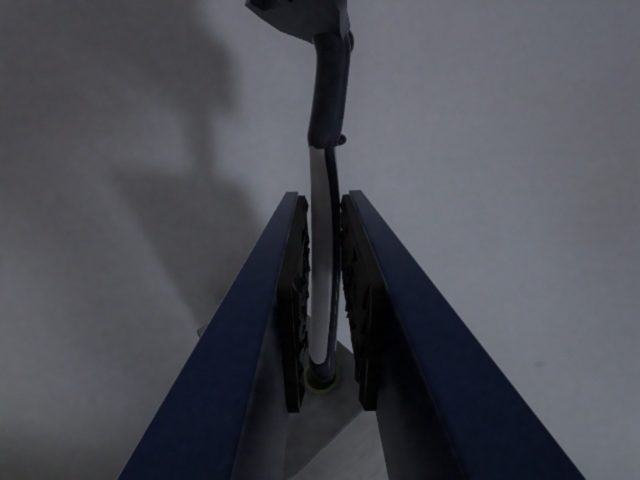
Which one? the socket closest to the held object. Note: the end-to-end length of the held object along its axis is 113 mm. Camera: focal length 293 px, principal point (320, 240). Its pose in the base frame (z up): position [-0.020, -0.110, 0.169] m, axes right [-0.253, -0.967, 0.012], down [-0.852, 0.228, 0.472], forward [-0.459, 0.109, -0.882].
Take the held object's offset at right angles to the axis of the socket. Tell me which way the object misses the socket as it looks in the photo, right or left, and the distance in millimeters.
Right, 0.7 millimeters
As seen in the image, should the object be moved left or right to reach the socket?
Left
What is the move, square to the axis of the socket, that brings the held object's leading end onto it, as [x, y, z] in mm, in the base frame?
[0.0, 1.6, -2.5]
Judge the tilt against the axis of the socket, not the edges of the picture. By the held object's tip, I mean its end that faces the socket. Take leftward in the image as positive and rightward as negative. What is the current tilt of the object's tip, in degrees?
15.2°
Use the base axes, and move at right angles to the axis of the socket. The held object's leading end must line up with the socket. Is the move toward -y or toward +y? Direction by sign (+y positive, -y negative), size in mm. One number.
1.6
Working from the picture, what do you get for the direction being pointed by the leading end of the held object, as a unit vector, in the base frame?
[-0.97, 0.25, 0.06]
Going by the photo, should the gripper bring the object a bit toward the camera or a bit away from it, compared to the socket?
A bit away from the camera, 2.9 mm.
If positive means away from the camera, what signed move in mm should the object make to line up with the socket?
+2.9 mm
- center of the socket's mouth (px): (321, 374)
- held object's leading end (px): (322, 373)
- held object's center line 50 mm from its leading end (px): (323, 252)
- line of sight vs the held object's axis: 41.0°
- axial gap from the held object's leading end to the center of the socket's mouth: 3.7 mm
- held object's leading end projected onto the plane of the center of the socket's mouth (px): (325, 379)
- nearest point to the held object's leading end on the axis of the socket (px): (318, 368)
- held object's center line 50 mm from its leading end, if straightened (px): (279, 262)
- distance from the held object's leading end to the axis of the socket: 3.0 mm
